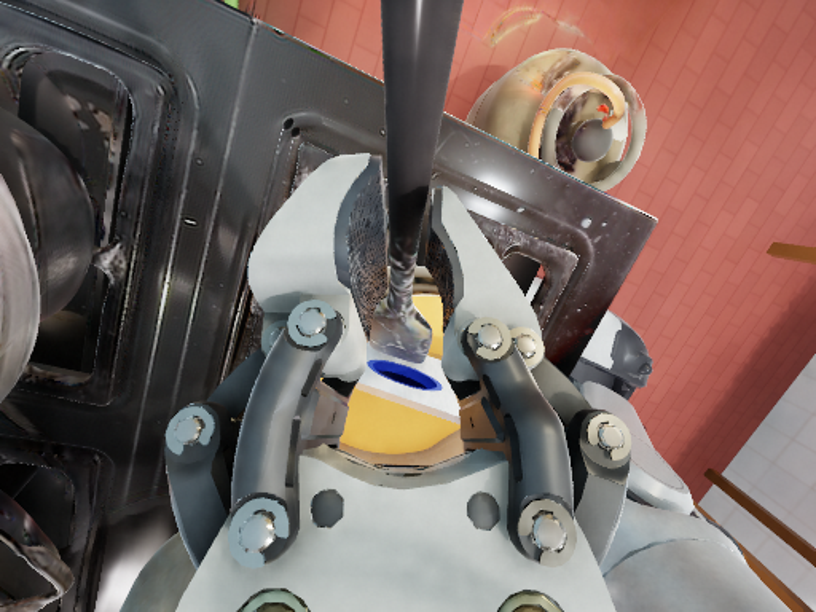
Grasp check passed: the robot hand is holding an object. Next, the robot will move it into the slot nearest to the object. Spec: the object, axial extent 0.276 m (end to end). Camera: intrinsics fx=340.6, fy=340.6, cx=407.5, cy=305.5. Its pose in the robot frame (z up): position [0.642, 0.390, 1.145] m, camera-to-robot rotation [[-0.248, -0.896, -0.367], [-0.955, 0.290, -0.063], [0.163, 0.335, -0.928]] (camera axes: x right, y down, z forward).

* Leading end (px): (395, 357)
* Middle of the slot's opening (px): (404, 375)
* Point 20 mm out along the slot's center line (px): (407, 370)
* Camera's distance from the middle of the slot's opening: 22.9 cm
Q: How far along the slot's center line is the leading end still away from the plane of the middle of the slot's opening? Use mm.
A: Unclear from nearly end-on: roughly 0 to 7 mm. A look from the side would settle it.
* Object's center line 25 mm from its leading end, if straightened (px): (398, 349)
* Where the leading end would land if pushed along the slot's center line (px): (395, 358)
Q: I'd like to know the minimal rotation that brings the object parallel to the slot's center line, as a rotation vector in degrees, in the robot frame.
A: [-2, -10, 0]
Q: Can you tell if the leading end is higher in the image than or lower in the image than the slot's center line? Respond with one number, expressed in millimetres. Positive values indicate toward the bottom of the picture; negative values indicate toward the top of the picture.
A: -11
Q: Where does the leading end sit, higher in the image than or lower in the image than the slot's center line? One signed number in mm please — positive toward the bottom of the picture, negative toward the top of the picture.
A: -11
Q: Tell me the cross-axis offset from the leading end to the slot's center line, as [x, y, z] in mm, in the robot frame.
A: [-9.9, -2.4, 7.6]
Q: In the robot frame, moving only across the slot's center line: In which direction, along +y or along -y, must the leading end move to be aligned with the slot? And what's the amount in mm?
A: -y, 2 mm
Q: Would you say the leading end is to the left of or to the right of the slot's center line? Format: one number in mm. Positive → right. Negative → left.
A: -6
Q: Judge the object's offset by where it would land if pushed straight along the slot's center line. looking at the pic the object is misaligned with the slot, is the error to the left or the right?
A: to the left
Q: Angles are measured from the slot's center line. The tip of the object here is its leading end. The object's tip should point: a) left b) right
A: a
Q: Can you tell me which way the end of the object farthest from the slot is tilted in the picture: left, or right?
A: Left
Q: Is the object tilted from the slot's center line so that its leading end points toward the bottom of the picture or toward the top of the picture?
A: Down
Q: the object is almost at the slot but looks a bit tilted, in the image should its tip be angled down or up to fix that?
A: its tip should be angled up.
